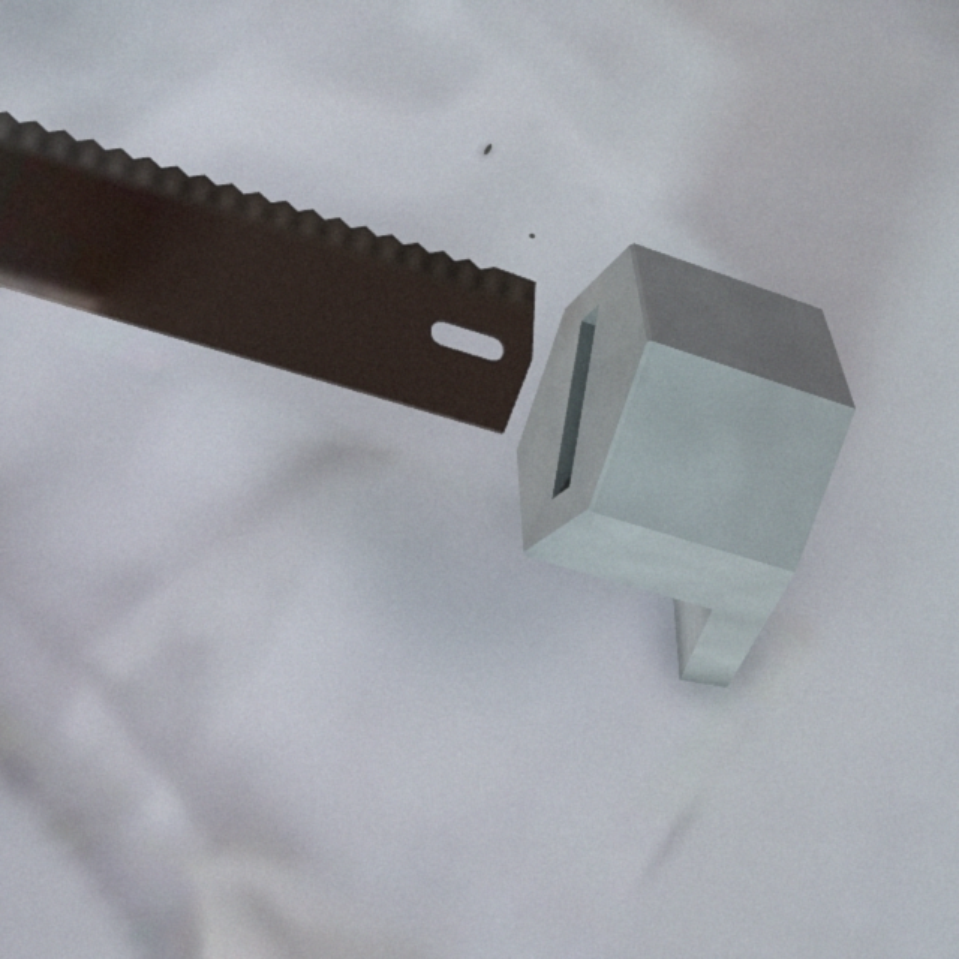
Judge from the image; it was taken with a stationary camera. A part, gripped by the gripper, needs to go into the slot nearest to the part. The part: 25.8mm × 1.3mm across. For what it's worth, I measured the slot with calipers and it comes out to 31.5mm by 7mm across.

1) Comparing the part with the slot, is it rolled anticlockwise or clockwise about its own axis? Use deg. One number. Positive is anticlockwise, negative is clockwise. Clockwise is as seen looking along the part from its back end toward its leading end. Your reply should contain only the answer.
-4
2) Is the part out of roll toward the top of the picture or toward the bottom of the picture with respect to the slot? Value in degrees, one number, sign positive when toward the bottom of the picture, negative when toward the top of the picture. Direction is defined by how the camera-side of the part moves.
4
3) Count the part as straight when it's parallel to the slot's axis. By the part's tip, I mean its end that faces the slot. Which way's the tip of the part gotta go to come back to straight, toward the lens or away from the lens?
Away
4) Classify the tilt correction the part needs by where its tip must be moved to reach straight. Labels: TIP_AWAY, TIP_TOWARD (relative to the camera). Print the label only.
TIP_AWAY
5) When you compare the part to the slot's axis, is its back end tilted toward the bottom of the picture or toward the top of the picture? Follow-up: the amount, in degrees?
1° down
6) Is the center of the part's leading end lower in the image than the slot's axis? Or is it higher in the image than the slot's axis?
higher
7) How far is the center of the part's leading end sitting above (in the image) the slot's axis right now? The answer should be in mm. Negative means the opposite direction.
3.8
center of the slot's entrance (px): [575, 400]
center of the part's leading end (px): [531, 360]
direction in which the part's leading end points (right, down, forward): [0.94, 0.27, 0.22]
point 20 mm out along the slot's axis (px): [457, 363]
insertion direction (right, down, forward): [0.92, 0.27, 0.27]
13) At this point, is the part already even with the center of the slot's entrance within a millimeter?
no
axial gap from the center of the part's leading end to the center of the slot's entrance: 9.0 mm
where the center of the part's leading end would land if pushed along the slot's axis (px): [583, 377]
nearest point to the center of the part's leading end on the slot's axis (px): [523, 384]
